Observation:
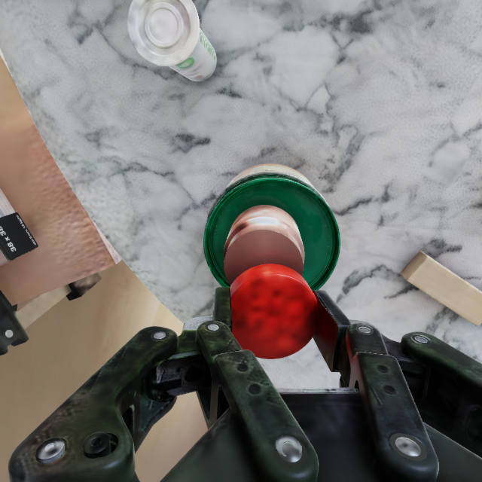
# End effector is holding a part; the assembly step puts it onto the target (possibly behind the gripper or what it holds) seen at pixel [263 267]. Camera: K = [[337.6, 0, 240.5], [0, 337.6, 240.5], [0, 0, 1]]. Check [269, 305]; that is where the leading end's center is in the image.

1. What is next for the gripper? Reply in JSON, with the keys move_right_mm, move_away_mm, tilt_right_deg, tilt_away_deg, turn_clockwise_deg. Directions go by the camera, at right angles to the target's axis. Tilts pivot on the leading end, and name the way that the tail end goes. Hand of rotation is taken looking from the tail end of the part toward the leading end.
{"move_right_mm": -3.2, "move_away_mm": -17.8, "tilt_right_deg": -7, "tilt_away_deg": 3, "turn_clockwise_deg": 0}
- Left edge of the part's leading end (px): [224, 306]
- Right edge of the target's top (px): [303, 268]
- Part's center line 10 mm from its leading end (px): [271, 314]
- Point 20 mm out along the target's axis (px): [262, 285]
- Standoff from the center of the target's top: 5.8 mm
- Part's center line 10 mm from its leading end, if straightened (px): [269, 315]
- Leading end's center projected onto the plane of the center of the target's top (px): [269, 299]
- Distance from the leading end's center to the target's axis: 18.1 mm
